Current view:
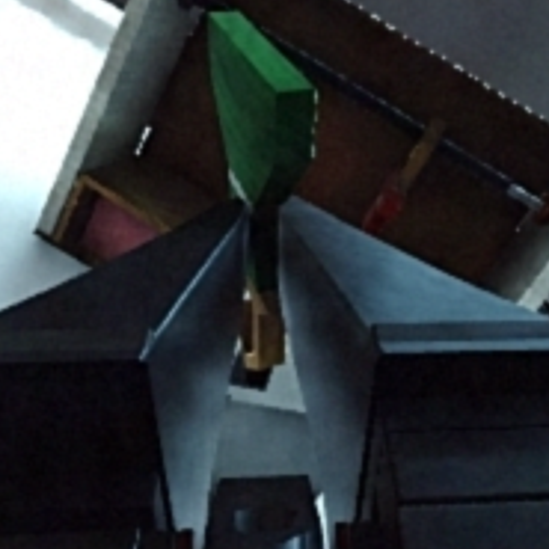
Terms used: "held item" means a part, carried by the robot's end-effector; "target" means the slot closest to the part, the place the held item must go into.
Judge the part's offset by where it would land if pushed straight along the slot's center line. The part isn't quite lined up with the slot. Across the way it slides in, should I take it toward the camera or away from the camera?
away
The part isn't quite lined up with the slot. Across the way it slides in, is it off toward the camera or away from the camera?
toward
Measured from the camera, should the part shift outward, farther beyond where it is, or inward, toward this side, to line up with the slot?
Outward
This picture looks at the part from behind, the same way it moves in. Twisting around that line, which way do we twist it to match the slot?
Clockwise.
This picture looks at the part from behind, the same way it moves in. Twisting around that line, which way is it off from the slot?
Counterclockwise.
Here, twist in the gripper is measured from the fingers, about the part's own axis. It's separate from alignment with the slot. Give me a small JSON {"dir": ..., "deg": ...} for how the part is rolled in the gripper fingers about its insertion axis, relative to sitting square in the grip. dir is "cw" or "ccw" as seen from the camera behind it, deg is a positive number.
{"dir": "ccw", "deg": 18}
